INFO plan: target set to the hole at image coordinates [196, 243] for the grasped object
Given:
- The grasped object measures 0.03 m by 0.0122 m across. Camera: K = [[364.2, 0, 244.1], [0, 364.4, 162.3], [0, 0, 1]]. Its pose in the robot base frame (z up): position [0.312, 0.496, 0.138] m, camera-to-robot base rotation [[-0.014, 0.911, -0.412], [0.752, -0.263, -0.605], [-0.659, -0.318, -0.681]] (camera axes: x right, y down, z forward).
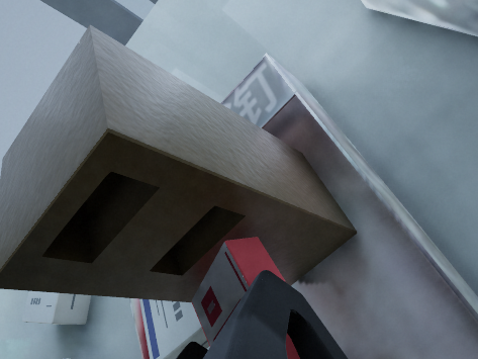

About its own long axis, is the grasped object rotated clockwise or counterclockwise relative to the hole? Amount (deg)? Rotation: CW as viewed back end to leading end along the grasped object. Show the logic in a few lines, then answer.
Across its leading end, its midline runs from [206, 272] to [238, 267]
Matched to the hole, that would run from [209, 268] to [235, 270]
So it's rolled about 18° counterclockwise
Final answer: 18° counterclockwise
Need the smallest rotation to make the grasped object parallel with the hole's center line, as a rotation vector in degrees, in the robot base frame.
[2, -4, -5]
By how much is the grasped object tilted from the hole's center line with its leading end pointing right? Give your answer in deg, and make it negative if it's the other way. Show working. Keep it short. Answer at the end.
Leading end at [223, 269]
10 mm back along its center line: [236, 297]
If it were straight, that would be at [233, 298]
The difference has a component of 3.7 px right
At about 3.39 px/mm, that's 3.7 / 3.39 = 1.1 mm
Its back end leans asin(1.1 / 10) = 6° that way, so its leading end points left
Final answer: -6
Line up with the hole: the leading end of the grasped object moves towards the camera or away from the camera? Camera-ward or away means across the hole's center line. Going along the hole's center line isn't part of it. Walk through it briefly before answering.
Leading end at [223, 269], hole at [196, 243]
Gap along the axis ≈ 4.2 mm
Pushed straight in, it lands at [218, 258]
Its miss has a component of 21.9 px away from the camera
Scale that way ≈ 1.68 px/mm
Offset = 21.9 / 1.68 = 13.0 mm
Final answer: towards
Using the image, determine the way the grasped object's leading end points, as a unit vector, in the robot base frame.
[-0.83, -0.56, 0.07]
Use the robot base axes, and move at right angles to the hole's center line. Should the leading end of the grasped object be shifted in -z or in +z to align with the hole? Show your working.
Move right ≈ -4.9 mm, along [-0.38, 0.68, -0.63]
Move away from the camera ≈ -13.0 mm, along [0.30, -0.55, -0.78]
z: -4.9 × -0.63 + -13.0 × -0.78 = 13.2 mm
Final answer: +z
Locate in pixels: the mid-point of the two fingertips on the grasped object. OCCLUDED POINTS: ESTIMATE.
[242, 320]
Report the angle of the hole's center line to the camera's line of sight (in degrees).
58
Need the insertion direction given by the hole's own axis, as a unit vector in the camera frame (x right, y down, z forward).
[-0.35, -0.67, 0.65]
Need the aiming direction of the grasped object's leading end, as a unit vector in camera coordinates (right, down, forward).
[-0.45, -0.63, 0.63]
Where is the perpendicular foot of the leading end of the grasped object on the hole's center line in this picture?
[200, 255]
